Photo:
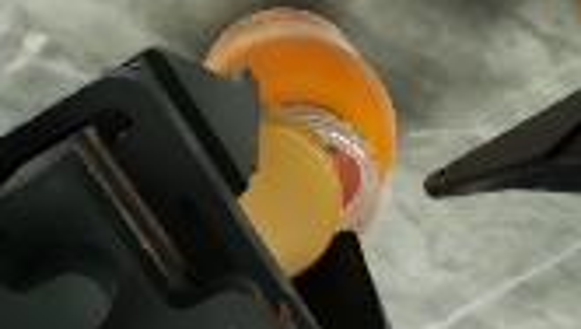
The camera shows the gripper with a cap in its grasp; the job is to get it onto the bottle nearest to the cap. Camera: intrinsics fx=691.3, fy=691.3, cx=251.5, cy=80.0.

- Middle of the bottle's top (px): (307,202)
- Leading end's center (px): (249,185)
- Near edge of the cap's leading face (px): (237,102)
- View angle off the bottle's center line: 24 degrees
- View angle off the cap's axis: 21 degrees
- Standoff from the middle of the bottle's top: 4.6 mm
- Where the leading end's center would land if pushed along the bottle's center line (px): (249,177)
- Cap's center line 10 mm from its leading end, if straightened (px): (249,202)

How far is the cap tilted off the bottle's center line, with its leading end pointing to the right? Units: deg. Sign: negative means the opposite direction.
-2

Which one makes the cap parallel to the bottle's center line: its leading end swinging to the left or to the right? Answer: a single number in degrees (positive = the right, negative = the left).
2

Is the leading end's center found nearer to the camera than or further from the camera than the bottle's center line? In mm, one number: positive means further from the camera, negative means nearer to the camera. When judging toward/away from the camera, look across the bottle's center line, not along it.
-8.2

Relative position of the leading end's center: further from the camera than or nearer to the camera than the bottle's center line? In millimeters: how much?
8.2 mm nearer
